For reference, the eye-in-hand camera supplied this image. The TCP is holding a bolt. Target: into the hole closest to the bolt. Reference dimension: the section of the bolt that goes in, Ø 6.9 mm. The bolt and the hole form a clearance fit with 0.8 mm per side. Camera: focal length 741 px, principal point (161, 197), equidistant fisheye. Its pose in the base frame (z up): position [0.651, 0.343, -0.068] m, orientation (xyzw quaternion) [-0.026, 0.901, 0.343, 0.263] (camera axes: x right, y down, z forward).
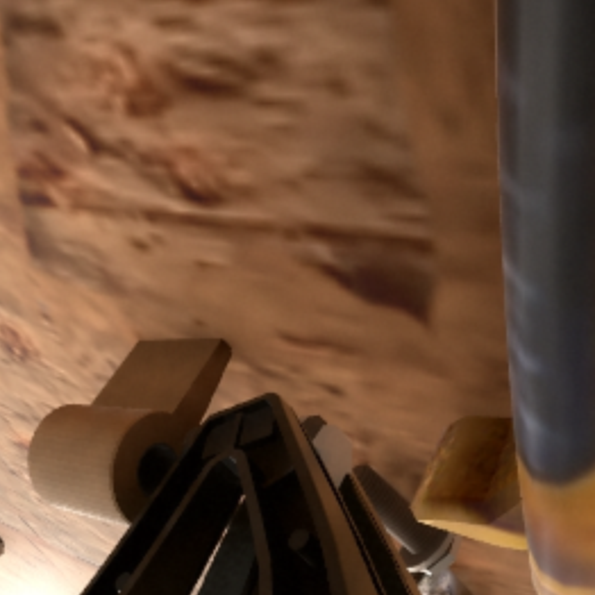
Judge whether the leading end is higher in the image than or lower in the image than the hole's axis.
higher
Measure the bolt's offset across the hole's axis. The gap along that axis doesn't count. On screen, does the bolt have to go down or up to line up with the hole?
Down
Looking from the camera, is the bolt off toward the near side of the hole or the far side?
Far side
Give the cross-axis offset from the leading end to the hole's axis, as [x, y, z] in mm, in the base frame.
[1.5, -2.9, 7.5]
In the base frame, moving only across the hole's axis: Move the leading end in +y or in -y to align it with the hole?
-y
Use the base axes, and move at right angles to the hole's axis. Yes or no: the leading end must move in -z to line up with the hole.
no
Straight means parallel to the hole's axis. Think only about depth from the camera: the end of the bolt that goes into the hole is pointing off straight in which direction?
Toward the camera
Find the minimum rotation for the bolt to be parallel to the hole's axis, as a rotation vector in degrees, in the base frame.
[-1, 2, 5]
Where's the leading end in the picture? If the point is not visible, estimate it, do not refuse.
(193, 447)
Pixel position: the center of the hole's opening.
(158, 471)
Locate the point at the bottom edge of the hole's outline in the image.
(154, 497)
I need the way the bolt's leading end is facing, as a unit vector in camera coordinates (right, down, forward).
[-0.76, 0.11, 0.64]
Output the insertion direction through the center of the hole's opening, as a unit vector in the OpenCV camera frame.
[-0.70, 0.16, 0.70]
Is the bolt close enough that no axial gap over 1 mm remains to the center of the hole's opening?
yes
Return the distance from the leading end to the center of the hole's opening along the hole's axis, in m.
0.0003
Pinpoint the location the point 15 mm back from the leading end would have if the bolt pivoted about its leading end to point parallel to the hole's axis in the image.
(267, 454)
